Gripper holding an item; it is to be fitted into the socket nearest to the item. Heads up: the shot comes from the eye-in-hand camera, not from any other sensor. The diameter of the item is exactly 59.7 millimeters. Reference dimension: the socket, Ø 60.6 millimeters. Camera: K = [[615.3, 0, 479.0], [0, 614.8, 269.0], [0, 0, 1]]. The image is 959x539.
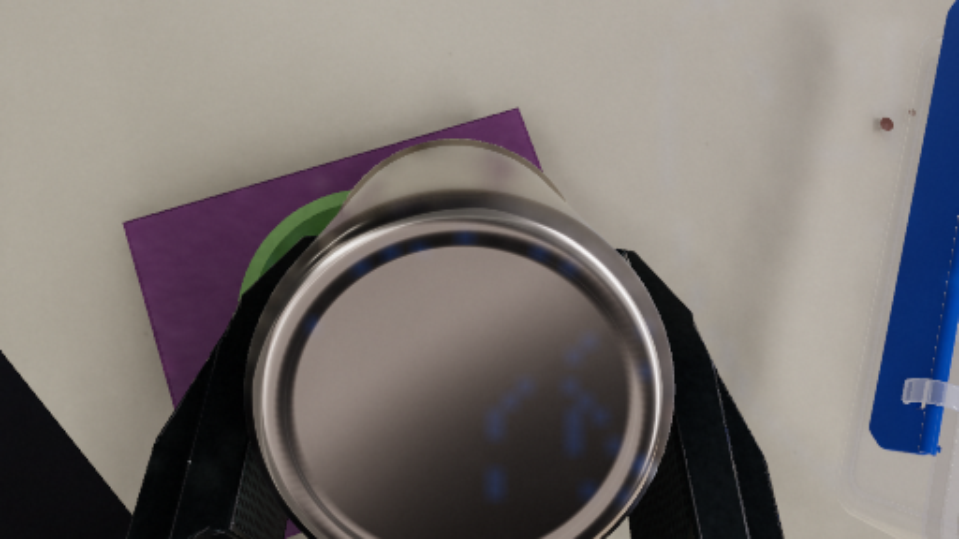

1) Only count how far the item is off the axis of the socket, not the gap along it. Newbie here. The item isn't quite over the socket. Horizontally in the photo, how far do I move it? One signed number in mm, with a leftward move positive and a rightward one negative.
+22 mm
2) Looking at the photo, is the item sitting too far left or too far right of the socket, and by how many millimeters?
Too far right, 22 mm
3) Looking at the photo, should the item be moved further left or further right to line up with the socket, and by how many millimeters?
Further left, 22 mm
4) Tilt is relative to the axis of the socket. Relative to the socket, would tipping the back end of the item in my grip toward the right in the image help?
Yes
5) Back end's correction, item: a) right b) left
a
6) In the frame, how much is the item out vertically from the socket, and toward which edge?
7 mm, toward the top edge
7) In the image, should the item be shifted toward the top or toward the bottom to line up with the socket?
Toward the bottom
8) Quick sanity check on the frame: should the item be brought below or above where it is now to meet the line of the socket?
Below
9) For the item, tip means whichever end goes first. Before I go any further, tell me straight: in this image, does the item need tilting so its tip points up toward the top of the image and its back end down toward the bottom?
No
